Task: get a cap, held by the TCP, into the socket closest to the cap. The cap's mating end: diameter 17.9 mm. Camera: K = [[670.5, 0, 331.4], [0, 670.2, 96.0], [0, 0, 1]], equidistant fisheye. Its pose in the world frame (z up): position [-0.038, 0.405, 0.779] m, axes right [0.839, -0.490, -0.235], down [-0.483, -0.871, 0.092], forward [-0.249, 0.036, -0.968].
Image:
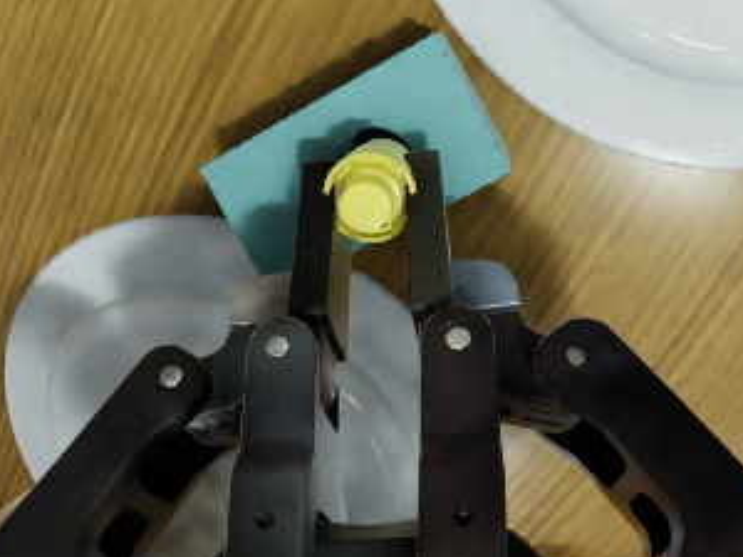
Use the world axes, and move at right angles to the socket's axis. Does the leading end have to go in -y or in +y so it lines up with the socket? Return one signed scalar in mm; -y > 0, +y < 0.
-1.4
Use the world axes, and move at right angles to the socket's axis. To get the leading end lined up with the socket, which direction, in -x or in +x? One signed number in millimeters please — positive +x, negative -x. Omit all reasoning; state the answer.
-1.7
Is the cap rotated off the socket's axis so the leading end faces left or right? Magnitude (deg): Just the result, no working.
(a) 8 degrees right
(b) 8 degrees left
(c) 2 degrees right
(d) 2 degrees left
d
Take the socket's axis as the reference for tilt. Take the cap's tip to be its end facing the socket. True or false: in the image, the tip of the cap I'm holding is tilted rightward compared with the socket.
False
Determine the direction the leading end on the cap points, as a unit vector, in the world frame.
[-0.01, 0.06, -1.00]
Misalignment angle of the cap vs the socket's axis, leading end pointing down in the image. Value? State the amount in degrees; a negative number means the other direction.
-2
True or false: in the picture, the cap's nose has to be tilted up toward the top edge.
False
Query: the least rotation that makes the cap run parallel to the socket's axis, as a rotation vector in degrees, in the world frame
[-3, -1, 0]
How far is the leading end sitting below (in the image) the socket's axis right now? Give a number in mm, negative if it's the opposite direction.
0.3
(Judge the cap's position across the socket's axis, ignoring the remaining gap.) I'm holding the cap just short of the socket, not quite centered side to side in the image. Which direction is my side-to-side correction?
Leftward.
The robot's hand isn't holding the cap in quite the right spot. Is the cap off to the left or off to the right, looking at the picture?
It's off to the right.
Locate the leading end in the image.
(382, 171)
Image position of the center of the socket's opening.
(375, 167)
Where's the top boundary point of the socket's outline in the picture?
(375, 127)
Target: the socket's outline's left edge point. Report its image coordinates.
(335, 165)
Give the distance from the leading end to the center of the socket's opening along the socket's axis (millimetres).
2.8 mm
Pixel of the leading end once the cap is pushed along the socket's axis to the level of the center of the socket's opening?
(384, 169)
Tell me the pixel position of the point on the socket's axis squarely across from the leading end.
(373, 169)
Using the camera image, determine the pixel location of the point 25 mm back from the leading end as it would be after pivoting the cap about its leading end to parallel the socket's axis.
(361, 198)
